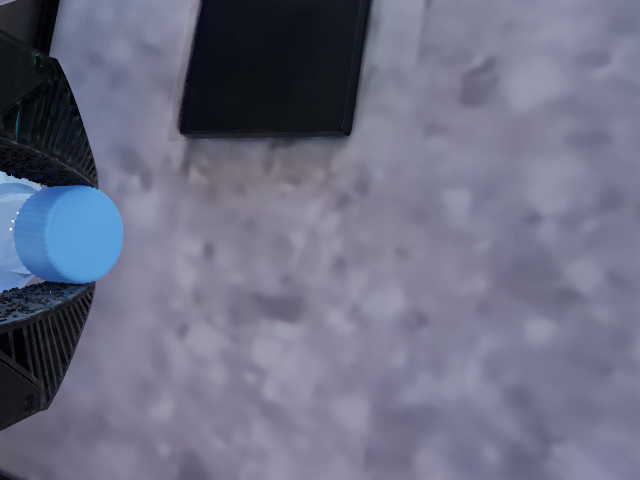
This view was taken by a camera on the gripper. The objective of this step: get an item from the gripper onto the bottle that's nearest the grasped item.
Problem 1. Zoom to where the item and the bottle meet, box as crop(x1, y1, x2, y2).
crop(0, 150, 170, 320)
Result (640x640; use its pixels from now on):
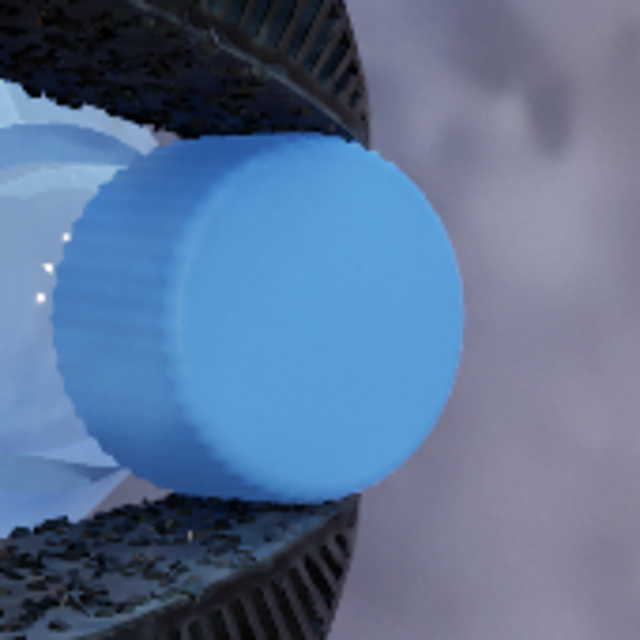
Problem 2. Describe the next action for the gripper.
Tilt the item's rear end 4° down in the image and 3° toward the camera, pivoting on its leading end. Move the item 0.8 mm down in the image and 5.1 mm toward the camera. Then push it straight on.
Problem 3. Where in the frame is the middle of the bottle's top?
(123, 316)
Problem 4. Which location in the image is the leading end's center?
(215, 317)
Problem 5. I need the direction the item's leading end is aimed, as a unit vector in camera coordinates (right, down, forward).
[-0.88, -0.02, 0.47]
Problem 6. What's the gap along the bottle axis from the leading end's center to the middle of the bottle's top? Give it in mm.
5.0 mm
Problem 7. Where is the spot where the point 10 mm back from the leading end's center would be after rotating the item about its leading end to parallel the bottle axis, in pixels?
(291, 325)
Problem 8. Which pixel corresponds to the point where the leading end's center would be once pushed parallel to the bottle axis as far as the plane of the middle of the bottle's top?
(179, 313)
